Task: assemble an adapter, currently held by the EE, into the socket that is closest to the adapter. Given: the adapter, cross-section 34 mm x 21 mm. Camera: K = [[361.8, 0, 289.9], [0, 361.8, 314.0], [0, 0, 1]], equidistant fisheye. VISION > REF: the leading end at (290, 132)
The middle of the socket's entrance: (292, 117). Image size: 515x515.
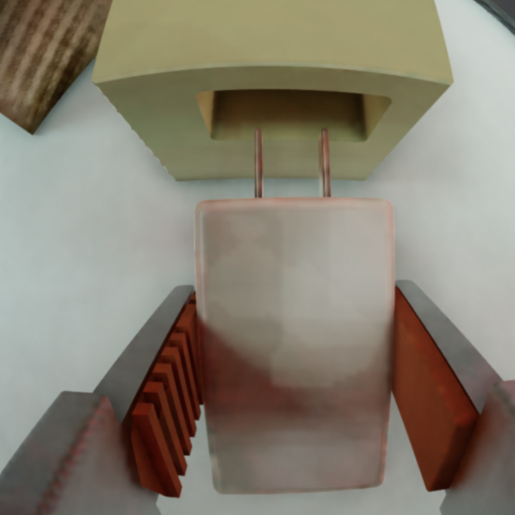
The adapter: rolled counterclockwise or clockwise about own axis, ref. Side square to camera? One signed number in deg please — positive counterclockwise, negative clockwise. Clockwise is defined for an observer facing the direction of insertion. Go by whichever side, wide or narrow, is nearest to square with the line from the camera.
-3
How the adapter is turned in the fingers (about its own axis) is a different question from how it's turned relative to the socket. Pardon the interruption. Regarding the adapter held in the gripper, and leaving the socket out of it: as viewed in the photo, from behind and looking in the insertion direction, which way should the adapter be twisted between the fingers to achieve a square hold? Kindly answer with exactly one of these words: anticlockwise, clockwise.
anticlockwise
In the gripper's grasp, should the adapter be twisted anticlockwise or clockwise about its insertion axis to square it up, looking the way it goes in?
Anticlockwise
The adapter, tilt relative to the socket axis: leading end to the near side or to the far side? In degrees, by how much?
4° to the near side
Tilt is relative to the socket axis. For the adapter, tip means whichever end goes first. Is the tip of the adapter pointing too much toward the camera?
Yes
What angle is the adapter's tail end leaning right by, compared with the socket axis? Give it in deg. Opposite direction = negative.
1
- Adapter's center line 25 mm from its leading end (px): (293, 257)
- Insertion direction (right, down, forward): [-0.01, -1.00, -0.06]
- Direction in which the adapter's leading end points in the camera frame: [-0.02, -0.99, -0.13]
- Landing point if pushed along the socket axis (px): (290, 117)
